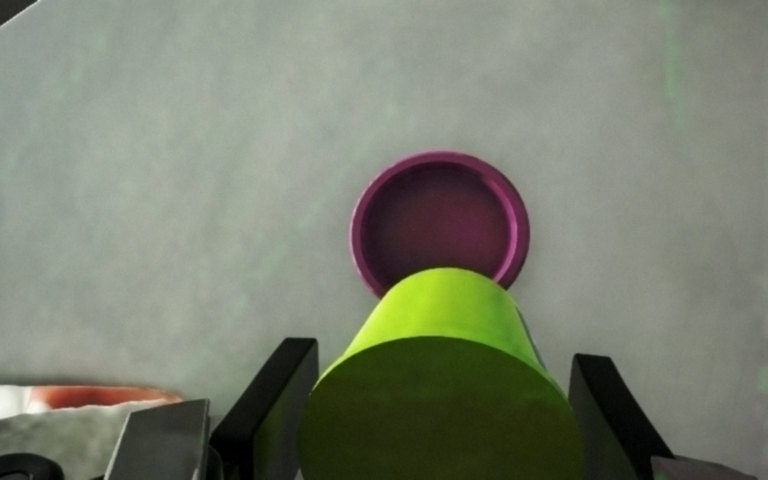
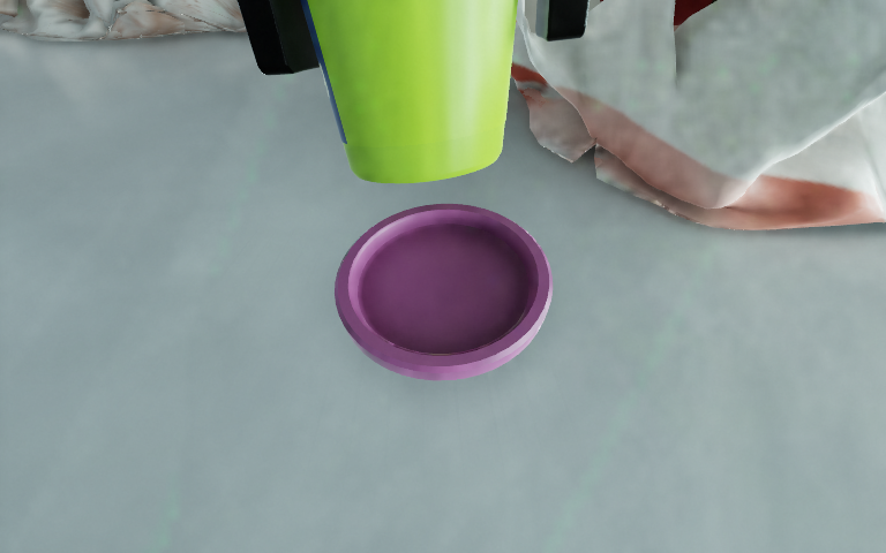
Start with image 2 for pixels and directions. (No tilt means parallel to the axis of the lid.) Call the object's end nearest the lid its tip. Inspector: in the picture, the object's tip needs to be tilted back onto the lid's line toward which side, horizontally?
Left

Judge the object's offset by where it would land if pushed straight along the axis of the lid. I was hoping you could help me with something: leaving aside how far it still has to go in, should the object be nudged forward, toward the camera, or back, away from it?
forward

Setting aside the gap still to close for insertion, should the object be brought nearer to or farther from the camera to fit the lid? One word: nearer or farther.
nearer

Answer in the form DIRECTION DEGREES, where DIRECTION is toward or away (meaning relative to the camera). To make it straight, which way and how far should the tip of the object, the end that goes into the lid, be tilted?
away 22

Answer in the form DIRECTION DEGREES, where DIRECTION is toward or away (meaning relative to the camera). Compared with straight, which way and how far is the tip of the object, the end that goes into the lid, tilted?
toward 22

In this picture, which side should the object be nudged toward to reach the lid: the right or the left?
It should be nudged toward the right.

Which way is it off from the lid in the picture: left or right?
Left

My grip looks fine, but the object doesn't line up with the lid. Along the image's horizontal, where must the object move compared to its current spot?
To the right of it.
